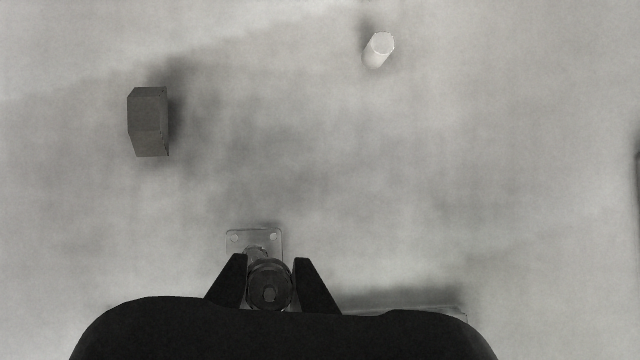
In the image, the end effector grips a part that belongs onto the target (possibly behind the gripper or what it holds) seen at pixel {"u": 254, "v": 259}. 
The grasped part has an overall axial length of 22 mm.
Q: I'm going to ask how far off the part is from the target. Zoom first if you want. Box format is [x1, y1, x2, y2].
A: [210, 220, 320, 330]
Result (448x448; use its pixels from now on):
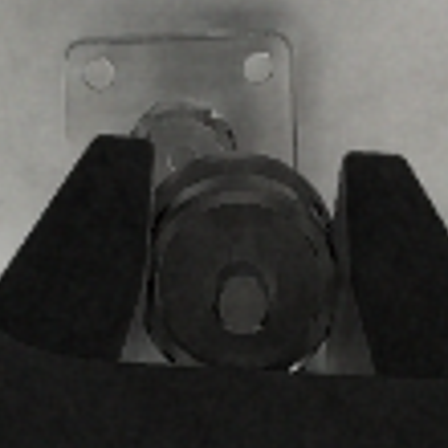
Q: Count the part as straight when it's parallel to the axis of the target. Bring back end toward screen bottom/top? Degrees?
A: Toward screen top, 4°
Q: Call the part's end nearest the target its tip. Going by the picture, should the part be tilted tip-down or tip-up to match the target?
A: tip-down
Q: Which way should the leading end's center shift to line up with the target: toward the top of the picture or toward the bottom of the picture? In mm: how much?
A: Up, 6.2 mm
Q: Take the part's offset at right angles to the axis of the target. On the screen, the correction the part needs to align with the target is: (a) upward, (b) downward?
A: (a) upward
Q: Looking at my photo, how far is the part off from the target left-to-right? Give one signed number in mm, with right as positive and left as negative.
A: +3.8 mm
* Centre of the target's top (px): [181, 161]
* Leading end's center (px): [234, 253]
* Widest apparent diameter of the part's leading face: 208 px
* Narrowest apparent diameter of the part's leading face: 203 px
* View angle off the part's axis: 9 deg
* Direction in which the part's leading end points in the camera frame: [-0.10, 0.00, 0.99]
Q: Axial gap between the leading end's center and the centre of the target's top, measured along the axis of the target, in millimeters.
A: Hard to tell from nearly end-on: about 0 to 14 mm. A side view would help.
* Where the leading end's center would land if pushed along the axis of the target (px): [233, 246]
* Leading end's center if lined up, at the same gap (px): [181, 164]
